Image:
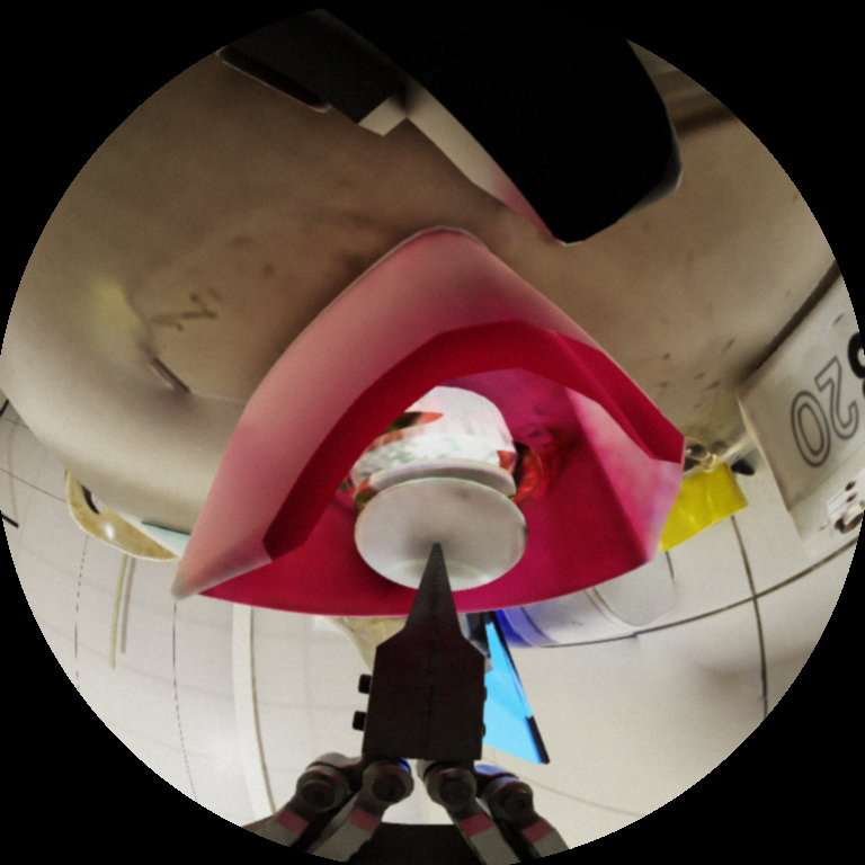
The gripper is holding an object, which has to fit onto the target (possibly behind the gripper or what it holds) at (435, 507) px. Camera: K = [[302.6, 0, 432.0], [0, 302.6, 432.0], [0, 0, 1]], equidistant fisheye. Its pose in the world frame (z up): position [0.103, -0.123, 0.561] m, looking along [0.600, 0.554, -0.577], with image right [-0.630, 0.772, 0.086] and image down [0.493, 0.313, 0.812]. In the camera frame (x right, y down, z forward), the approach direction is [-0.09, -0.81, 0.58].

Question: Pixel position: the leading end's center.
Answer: (440,543)
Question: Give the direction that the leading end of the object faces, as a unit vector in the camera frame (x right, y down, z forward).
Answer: [0.04, -0.50, 0.87]
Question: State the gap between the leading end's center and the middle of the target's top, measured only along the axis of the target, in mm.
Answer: 12
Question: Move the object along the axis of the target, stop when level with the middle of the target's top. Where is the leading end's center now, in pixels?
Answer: (437,507)
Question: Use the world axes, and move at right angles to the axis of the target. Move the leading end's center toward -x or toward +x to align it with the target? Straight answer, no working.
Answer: +x
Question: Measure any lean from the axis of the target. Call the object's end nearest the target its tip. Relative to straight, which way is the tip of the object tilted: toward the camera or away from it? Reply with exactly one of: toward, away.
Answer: away
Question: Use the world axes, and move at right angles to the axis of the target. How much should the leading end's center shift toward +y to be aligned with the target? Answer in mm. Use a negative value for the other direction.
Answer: 0
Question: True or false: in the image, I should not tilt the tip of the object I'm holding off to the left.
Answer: False
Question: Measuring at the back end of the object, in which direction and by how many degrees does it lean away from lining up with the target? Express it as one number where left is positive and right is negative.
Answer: +5.7°
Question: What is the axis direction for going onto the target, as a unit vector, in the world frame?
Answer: [0.00, 0.00, -1.00]
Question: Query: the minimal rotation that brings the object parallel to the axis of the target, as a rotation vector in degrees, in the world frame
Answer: [-21, 15, 0]
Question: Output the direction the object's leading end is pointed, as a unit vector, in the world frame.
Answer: [0.25, 0.36, -0.90]
